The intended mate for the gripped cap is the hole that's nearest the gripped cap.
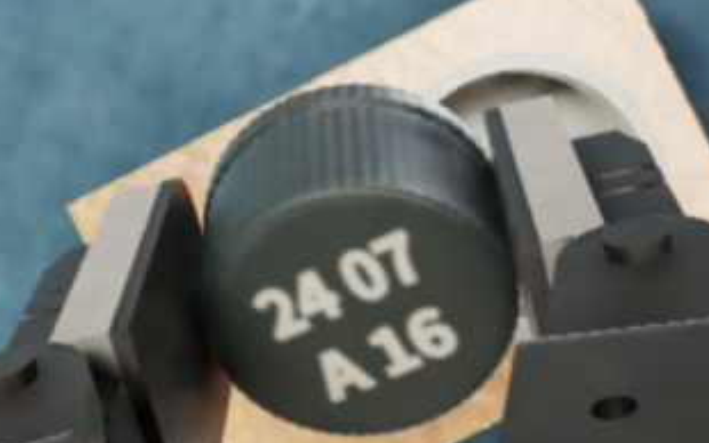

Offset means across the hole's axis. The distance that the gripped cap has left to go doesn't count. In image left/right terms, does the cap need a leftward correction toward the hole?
No

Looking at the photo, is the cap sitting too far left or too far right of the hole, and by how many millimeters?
Too far left, 21.9 mm

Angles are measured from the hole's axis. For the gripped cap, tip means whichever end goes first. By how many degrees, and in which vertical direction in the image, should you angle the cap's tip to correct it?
29° down

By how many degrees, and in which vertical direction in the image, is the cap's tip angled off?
29° up

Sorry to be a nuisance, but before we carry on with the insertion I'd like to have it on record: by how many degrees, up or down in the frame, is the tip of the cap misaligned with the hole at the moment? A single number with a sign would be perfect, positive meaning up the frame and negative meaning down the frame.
+29°

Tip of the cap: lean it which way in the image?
Right
